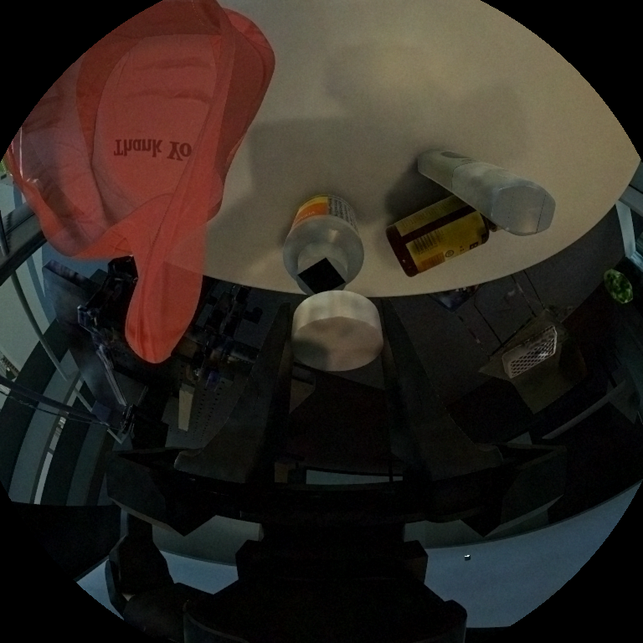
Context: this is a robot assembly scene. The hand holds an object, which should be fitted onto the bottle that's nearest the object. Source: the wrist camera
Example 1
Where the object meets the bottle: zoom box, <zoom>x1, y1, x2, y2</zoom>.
<zoom>260, 200, 420, 360</zoom>
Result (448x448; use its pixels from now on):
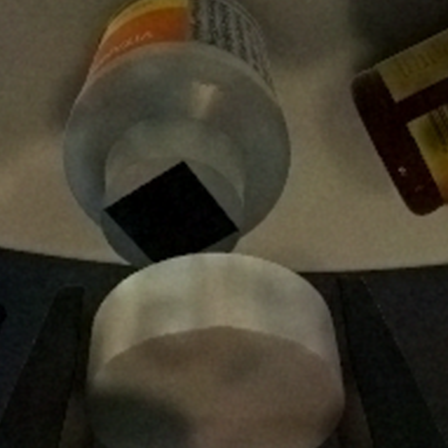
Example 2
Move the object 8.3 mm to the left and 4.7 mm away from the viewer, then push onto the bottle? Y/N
No. Tilt the object's tail end 5° toward the viewer, pivoting on its leading end. Then make that move, and slide it straight on.
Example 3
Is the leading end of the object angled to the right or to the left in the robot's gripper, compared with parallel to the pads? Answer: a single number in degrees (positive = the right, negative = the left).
0
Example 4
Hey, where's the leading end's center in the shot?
(212, 343)
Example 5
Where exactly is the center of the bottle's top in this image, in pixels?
(171, 219)
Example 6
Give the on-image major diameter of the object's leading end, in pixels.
241 px
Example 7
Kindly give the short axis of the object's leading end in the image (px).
159 px
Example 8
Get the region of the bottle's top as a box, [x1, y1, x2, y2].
[100, 157, 243, 275]
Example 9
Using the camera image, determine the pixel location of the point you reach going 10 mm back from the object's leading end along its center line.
(214, 392)
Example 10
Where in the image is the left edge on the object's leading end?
(92, 341)
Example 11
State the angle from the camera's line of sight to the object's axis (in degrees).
49°
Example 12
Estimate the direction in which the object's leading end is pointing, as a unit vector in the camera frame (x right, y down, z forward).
[0.02, -0.75, 0.66]
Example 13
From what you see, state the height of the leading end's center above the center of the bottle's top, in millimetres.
42.5 mm
